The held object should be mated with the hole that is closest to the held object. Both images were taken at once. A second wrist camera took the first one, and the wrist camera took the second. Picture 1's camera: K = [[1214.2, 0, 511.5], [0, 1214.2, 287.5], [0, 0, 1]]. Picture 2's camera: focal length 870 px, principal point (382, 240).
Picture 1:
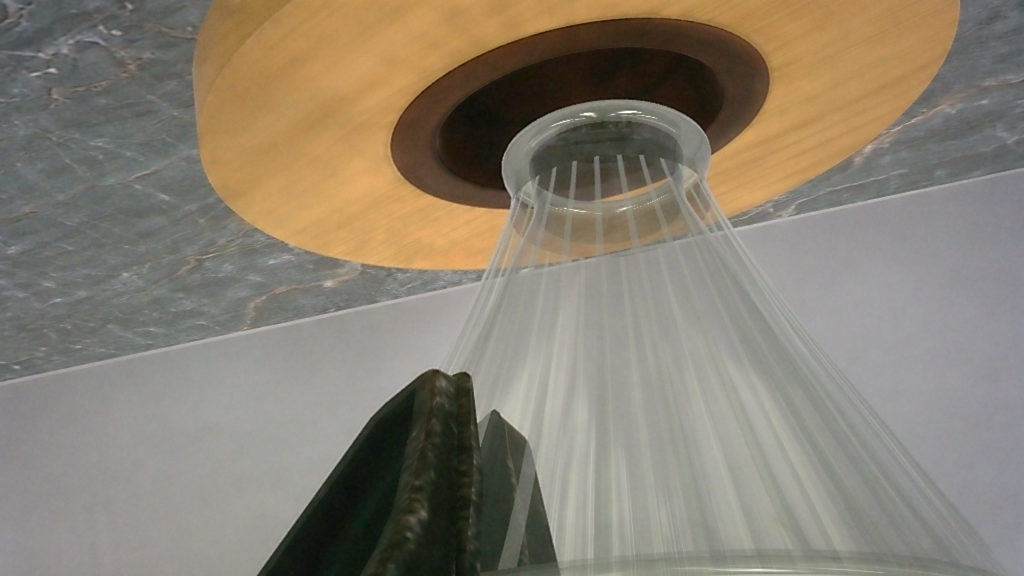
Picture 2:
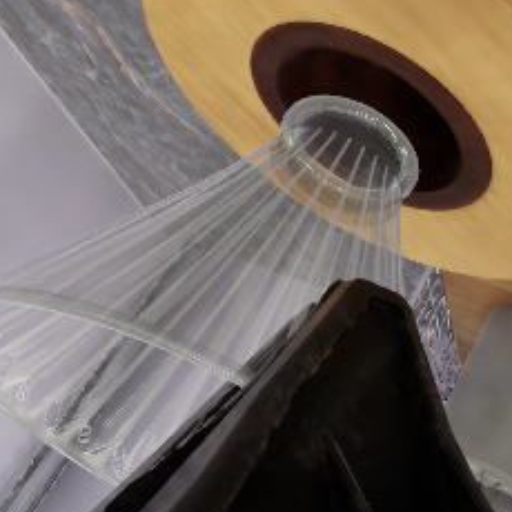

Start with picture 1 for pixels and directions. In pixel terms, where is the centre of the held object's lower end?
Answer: (605, 157)
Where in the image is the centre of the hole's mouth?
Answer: (580, 127)
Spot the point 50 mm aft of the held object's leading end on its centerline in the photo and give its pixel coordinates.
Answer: (632, 451)
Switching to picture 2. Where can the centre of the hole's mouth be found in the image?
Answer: (367, 125)
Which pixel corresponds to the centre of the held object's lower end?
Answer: (351, 148)
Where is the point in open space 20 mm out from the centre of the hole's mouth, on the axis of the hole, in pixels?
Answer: (324, 193)
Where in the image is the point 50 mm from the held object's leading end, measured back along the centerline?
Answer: (255, 326)
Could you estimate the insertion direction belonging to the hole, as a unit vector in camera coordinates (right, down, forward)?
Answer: [0.46, -0.79, 0.40]
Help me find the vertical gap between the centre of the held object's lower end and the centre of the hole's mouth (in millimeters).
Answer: 5.1 mm
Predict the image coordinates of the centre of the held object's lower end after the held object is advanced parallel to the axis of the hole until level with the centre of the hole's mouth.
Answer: (361, 131)
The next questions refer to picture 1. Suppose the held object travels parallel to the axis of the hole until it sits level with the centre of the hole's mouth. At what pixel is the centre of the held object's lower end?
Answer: (599, 130)
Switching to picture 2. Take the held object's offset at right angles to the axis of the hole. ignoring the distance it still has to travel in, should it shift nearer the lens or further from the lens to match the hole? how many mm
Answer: nearer the lens, 3.7 mm
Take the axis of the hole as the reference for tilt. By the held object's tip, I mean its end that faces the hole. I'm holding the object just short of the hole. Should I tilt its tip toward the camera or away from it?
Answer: Toward the camera.
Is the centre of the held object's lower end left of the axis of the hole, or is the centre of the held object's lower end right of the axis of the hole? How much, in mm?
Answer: Left, 0.2 mm
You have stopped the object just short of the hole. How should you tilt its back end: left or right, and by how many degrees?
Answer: Left, 3°
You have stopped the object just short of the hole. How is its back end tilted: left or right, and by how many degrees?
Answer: Right, 3°
